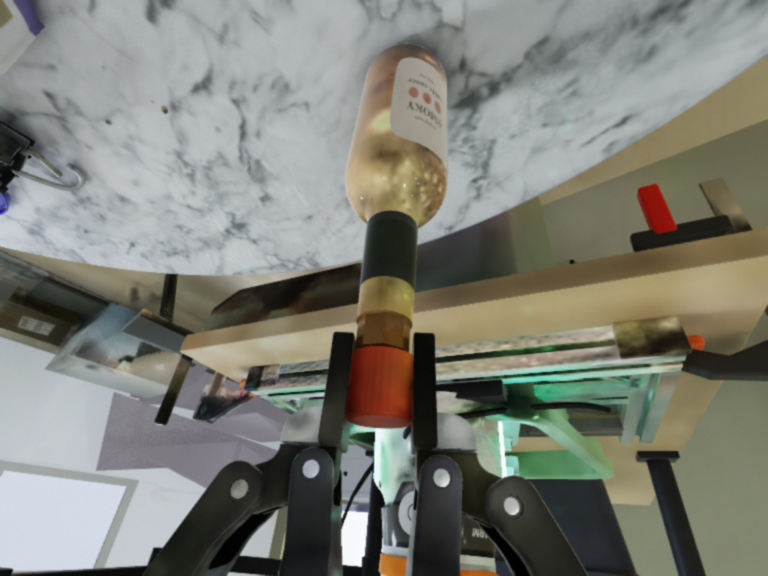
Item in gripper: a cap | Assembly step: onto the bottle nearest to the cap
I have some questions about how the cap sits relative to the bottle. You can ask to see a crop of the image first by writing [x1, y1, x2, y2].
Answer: [330, 330, 450, 450]
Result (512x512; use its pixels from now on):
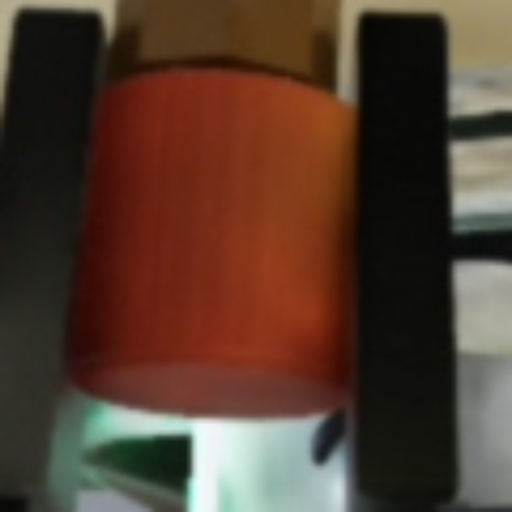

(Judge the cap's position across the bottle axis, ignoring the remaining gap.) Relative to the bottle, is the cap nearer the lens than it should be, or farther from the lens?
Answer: Farther

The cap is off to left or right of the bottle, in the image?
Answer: Right

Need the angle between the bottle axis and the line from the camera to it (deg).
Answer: 67°

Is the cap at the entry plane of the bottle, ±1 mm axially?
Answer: Yes

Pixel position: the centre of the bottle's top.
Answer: [221, 103]

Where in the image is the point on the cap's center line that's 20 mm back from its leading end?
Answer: [212, 373]

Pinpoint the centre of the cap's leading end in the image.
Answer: [230, 122]

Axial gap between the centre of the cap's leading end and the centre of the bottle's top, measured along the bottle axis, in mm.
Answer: 0.7 mm

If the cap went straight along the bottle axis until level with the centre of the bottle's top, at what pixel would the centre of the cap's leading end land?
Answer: [231, 114]
